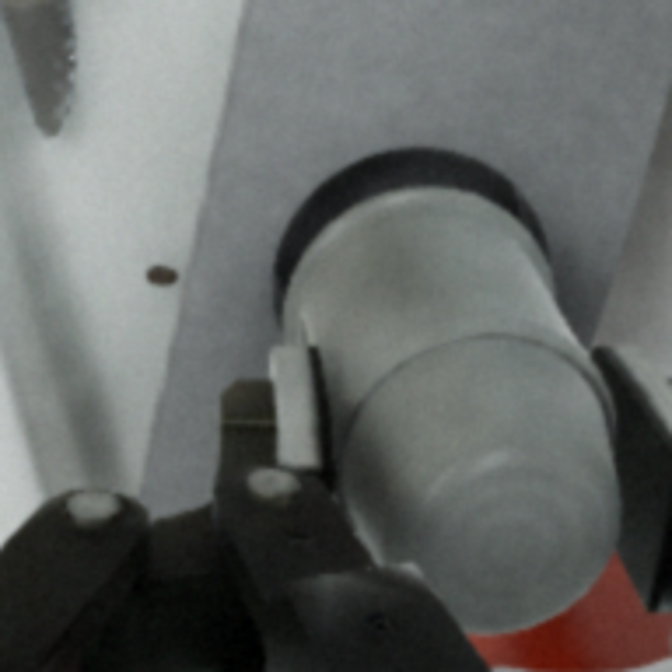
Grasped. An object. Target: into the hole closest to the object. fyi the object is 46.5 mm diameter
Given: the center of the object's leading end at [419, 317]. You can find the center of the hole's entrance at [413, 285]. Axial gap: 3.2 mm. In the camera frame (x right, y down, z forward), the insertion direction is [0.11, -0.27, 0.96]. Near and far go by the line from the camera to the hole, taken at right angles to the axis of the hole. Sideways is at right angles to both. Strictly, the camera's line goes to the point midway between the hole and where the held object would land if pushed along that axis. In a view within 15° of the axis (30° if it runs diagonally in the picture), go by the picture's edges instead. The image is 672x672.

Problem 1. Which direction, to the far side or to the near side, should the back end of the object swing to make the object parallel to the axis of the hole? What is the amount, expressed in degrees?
0°

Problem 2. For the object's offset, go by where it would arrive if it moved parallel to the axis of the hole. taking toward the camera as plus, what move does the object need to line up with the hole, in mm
+4.5 mm

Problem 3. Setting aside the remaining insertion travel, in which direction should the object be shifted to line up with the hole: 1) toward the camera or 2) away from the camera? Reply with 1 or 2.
1
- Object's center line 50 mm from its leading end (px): [475, 461]
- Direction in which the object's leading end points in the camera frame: [0.09, -0.25, 0.96]
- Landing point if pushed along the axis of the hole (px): [417, 309]
